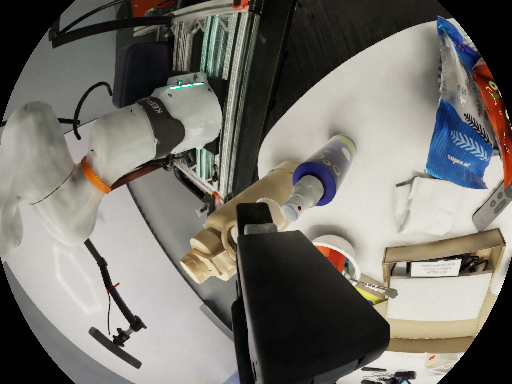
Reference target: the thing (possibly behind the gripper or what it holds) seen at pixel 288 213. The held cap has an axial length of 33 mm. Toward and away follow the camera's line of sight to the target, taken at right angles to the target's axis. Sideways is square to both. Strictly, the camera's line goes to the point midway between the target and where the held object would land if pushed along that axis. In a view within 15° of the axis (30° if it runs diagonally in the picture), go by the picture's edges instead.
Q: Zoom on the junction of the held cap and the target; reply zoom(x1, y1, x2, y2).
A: zoom(230, 160, 330, 260)
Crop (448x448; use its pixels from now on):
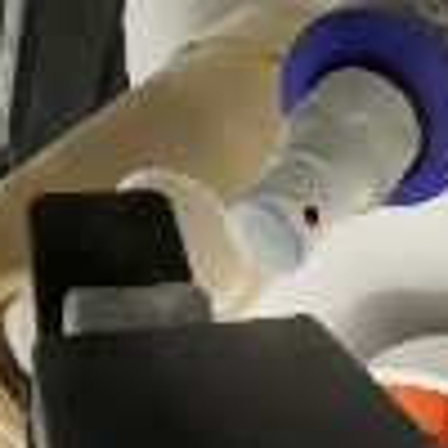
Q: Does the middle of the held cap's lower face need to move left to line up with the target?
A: No
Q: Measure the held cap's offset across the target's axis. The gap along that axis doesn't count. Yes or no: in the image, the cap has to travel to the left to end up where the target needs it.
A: No
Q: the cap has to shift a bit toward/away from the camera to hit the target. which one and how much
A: away, 3.8 mm
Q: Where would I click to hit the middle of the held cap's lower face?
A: (180, 238)
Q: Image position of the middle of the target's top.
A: (264, 239)
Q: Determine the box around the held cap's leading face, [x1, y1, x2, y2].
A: [116, 168, 251, 303]
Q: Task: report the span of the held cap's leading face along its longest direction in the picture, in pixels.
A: 161 px
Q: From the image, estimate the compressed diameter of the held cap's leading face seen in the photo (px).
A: 103 px
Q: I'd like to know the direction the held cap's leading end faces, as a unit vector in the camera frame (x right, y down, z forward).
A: [0.60, -0.47, 0.65]
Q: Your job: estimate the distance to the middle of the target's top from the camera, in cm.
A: 15.2 cm
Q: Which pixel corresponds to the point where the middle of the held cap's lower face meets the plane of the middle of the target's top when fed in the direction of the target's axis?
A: (232, 188)
